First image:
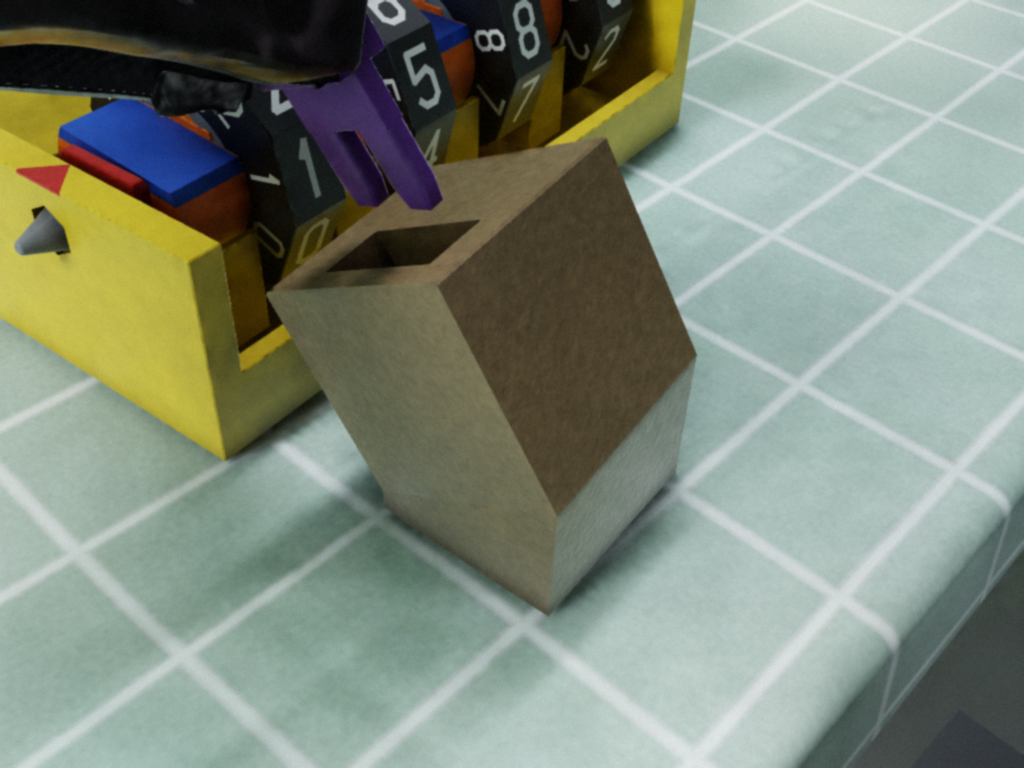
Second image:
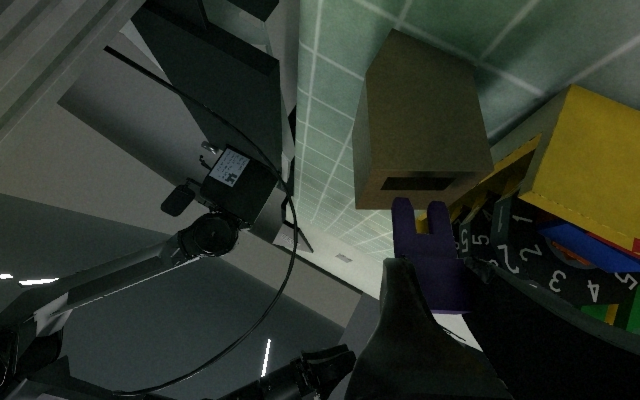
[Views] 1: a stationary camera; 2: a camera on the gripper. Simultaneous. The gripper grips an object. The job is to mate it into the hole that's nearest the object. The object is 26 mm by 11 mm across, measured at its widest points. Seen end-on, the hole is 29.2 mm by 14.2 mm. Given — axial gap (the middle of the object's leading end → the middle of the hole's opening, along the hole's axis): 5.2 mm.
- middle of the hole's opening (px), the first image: [400, 246]
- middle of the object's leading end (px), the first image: [401, 204]
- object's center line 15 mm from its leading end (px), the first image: [358, 132]
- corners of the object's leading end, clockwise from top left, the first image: [358, 209], [373, 196], [448, 199], [432, 213]
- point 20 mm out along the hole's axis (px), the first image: [346, 144]
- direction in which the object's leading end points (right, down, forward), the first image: [0.44, 0.74, 0.51]
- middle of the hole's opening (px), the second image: [417, 184]
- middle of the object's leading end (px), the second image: [418, 200]
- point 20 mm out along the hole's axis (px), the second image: [422, 228]
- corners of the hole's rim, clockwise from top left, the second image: [387, 177], [457, 177], [443, 190], [380, 190]
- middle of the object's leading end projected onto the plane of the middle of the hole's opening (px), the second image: [417, 189]
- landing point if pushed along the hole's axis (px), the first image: [414, 229]
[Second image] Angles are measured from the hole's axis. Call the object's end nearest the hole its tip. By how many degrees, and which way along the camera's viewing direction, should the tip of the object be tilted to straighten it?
6° toward the camera
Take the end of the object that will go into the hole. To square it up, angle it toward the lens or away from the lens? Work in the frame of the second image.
Toward the lens
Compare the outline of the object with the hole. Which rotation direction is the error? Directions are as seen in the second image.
Clockwise
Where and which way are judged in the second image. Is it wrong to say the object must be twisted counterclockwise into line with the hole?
No
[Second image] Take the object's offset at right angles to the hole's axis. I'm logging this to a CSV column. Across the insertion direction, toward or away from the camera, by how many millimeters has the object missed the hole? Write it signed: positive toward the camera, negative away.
-6
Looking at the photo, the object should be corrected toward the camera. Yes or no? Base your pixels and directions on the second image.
Yes
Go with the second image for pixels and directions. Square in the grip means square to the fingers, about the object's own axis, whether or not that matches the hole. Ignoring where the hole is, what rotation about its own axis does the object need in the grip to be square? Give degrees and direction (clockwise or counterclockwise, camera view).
9° counterclockwise
